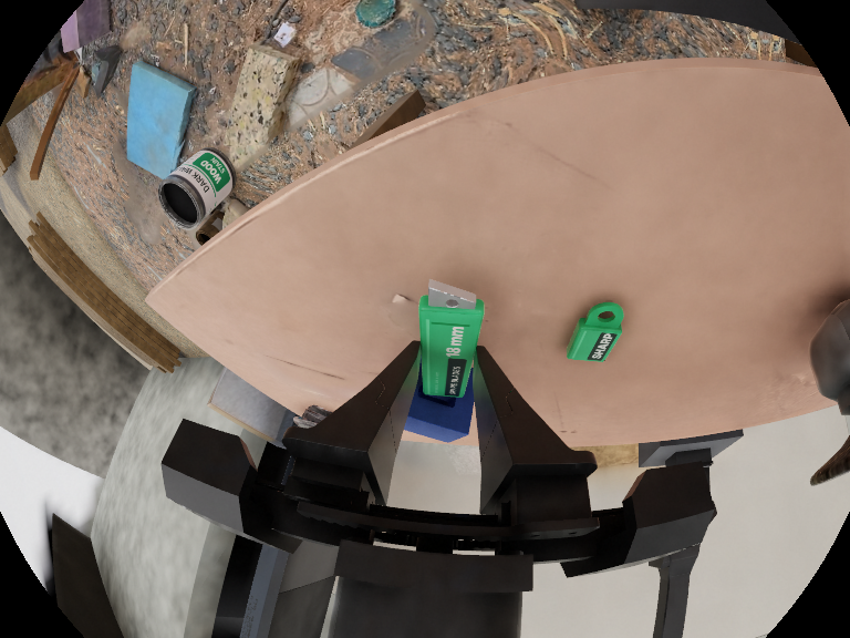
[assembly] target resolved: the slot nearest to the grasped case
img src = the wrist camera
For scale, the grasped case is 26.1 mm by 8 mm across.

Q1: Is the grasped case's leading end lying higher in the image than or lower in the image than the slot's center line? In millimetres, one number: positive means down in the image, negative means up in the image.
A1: -0.4
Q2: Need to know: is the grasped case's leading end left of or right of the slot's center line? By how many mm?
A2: Right, 0.3 mm
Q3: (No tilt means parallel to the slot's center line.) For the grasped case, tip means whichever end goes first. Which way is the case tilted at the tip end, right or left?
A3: Right
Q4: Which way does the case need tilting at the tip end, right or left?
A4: Left
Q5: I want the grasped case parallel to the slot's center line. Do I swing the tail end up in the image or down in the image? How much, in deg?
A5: Down, 3°
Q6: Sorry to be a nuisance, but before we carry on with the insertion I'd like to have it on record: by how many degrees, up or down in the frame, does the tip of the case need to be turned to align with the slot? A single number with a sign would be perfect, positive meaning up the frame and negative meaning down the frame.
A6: +3°
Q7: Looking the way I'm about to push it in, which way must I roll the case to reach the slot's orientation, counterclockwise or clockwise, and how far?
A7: Clockwise, 6°.
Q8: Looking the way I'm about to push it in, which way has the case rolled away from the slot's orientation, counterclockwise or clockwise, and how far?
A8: Counterclockwise, 6°.
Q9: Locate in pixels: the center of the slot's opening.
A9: [437, 396]
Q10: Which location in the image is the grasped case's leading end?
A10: [443, 391]
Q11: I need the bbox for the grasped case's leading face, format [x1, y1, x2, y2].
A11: [423, 384, 463, 397]
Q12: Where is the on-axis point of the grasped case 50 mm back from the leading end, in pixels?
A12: [447, 354]
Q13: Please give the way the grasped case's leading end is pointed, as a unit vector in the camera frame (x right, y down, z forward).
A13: [0.02, 0.56, 0.82]
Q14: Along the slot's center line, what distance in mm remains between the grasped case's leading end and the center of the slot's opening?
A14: 11.0 mm
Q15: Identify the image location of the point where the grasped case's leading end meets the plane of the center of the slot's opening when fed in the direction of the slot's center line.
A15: [437, 396]
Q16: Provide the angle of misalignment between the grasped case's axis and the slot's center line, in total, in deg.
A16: 20°
